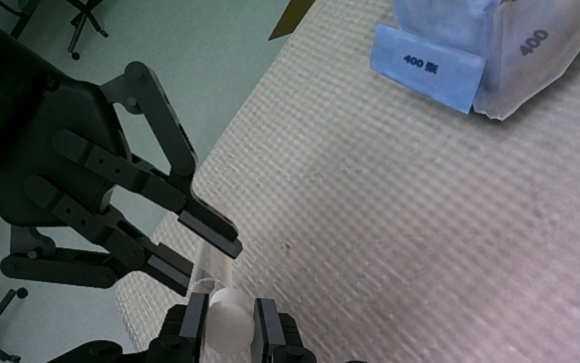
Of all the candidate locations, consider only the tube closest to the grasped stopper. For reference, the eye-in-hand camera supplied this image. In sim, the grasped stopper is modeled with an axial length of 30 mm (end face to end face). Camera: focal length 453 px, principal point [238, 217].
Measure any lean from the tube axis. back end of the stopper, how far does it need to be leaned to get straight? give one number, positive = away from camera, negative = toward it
+5°
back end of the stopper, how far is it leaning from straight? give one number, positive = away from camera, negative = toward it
-5°
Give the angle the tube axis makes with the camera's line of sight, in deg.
22°
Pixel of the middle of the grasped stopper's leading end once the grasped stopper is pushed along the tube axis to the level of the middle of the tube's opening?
[228, 304]
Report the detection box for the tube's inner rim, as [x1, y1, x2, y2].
[188, 281, 229, 319]
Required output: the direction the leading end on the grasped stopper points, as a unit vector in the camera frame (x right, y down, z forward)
[-0.02, -0.10, 0.99]
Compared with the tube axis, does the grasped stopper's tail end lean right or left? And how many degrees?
0°
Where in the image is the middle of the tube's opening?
[209, 300]
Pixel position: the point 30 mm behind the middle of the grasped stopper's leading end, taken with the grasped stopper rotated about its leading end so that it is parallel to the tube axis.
[229, 337]
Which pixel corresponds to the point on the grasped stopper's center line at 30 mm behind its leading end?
[228, 330]
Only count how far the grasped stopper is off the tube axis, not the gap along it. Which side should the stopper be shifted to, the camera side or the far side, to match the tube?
The camera side, 1.3 mm.
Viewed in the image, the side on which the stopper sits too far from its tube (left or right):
Right
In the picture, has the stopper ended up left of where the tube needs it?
No
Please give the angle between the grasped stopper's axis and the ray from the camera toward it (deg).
17°
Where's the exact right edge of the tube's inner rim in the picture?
[230, 301]
